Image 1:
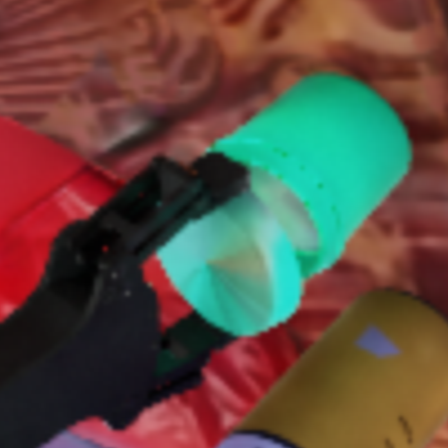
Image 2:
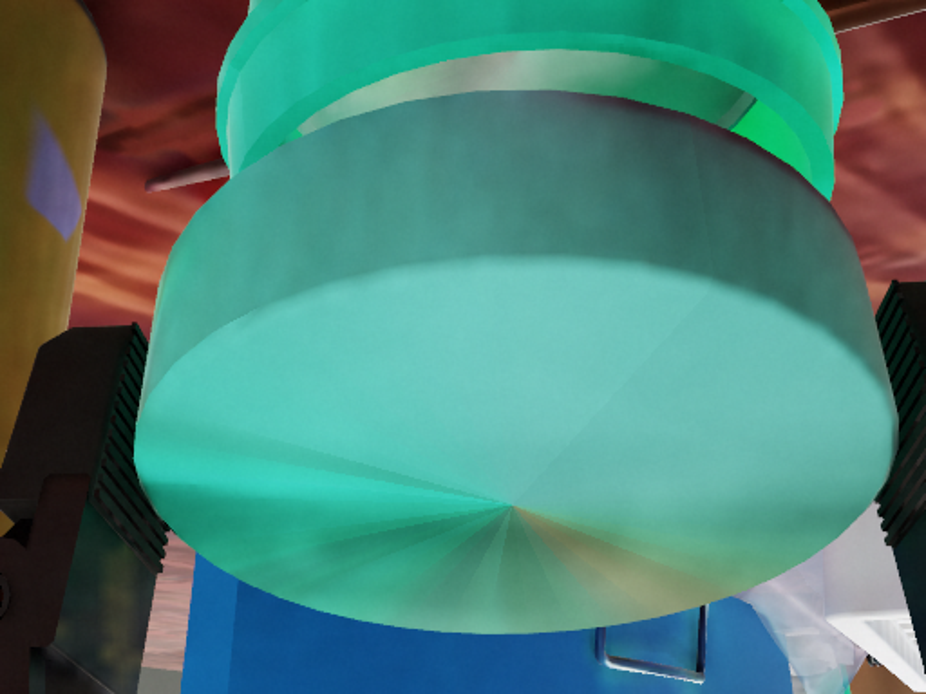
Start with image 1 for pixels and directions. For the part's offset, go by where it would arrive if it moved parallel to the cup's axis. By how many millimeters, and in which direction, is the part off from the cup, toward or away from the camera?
2.1 mm away from the camera
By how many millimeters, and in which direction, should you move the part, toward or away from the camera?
2.1 mm toward the camera
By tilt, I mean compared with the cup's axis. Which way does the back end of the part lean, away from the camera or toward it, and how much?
Away from the camera, 6.2 degrees.
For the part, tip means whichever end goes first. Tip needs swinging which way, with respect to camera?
Away from the camera.
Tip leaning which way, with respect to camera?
Toward the camera.
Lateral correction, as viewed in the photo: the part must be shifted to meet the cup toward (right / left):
Left
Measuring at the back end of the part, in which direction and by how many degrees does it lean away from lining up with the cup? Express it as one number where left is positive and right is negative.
+11.5°
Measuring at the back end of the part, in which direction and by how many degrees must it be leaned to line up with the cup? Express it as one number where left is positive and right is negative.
-11.5°
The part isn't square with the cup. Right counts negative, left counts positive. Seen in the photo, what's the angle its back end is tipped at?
11.5°
